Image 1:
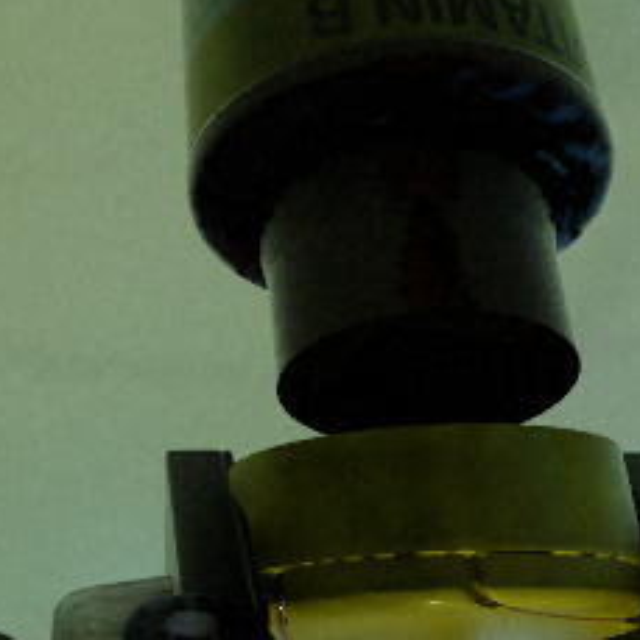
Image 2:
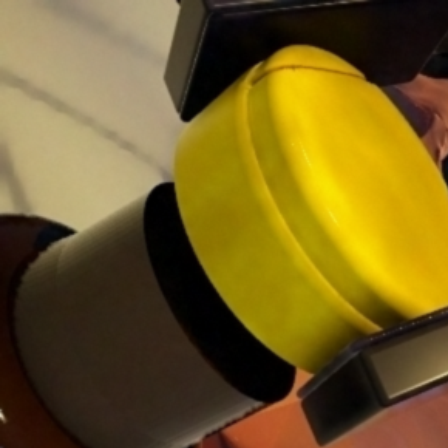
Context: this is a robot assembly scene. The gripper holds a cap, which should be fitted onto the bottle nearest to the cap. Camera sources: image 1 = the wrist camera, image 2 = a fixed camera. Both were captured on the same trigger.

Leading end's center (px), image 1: [420, 466]
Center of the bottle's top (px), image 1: [426, 382]
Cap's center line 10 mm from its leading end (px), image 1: [431, 566]
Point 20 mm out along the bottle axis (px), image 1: [453, 563]
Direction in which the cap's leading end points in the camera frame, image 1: [-0.01, -0.91, 0.42]
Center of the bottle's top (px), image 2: [227, 290]
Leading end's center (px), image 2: [293, 240]
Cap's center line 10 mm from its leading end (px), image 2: [351, 203]
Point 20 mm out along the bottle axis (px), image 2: [357, 219]
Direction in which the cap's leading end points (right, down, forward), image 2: [-0.78, 0.43, 0.45]
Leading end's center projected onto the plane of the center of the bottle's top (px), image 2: [228, 276]
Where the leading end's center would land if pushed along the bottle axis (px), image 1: [407, 374]
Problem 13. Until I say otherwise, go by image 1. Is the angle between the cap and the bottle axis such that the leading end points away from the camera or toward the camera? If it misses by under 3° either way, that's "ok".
Toward
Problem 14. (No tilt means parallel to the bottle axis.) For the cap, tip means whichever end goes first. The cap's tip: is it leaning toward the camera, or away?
toward
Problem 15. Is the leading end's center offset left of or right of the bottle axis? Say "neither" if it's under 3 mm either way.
neither
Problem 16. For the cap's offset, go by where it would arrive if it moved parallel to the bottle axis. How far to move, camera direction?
2.5 mm away from the camera.
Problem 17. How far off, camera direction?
2.5 mm too close to the camera.
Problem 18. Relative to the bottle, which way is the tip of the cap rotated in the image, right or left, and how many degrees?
Right, 2 degrees
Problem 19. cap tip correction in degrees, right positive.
-2
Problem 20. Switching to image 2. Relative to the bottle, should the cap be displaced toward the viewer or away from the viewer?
Toward the viewer
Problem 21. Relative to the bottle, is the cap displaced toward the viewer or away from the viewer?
Away from the viewer
